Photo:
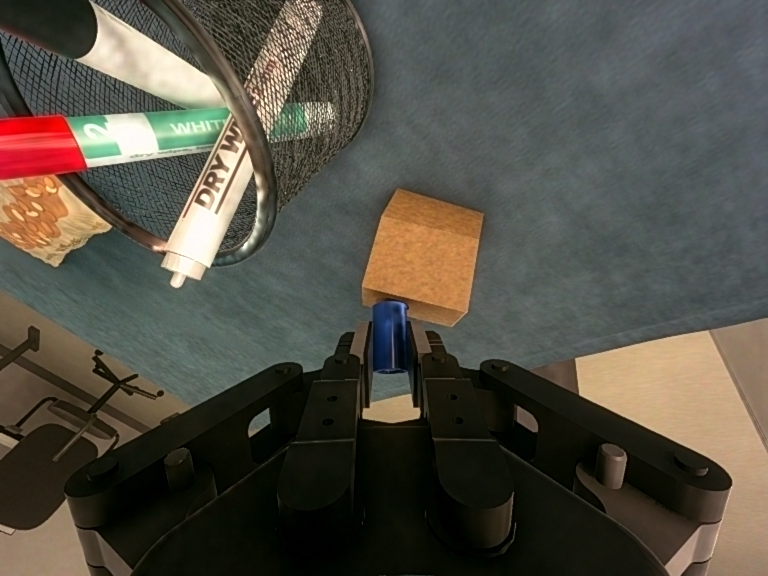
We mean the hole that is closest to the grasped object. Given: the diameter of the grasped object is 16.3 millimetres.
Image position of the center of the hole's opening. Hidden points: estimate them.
(392, 304)
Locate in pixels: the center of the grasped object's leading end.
(389, 306)
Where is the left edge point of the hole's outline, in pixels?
(375, 300)
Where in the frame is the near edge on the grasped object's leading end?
(390, 300)
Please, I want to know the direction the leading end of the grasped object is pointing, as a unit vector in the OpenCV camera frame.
[-0.02, -0.93, 0.36]
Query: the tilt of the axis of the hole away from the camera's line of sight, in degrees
72
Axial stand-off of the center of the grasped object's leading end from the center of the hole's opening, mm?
4 mm
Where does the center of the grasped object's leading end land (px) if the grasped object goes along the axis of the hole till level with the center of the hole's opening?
(391, 298)
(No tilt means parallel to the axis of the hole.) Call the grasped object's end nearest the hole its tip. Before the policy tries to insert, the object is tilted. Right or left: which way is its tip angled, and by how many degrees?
Left, 15 degrees
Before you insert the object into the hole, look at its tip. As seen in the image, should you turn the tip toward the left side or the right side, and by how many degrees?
The right side, 15 degrees
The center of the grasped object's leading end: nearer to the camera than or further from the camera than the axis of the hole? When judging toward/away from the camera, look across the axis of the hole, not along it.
nearer
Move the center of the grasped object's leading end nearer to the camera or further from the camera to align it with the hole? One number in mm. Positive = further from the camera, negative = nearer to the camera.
9
